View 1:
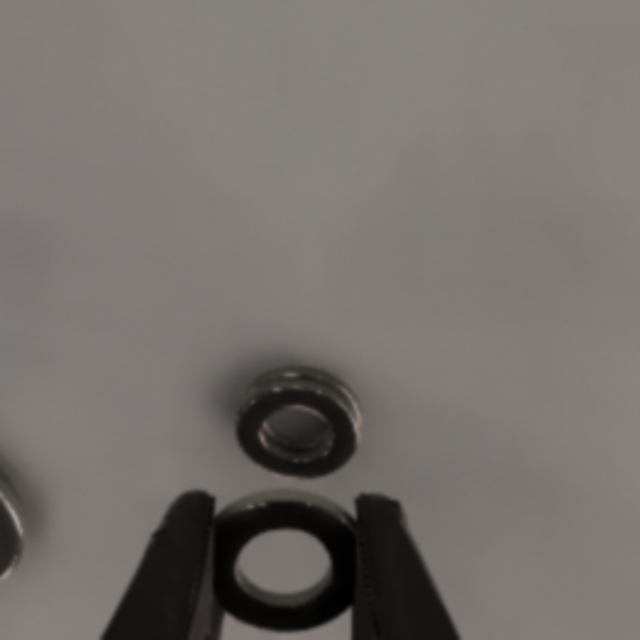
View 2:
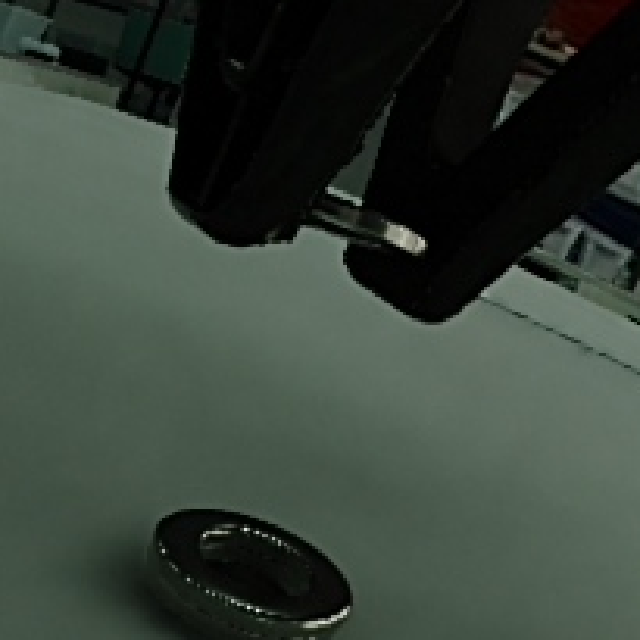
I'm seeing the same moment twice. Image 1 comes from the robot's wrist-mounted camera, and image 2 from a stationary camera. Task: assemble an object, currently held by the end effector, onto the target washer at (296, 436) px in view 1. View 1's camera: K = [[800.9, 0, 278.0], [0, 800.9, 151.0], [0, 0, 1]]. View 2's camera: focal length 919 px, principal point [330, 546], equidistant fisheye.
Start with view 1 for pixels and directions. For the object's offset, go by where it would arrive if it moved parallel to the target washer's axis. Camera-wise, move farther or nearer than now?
Farther
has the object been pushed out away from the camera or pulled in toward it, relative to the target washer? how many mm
pulled in toward the camera, 11 mm
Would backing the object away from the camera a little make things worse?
No
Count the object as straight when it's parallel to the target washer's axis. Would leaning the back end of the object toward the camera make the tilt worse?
Yes
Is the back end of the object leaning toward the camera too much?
Yes
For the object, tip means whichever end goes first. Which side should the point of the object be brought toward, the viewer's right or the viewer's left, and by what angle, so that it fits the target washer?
The viewer's right, 3.9°
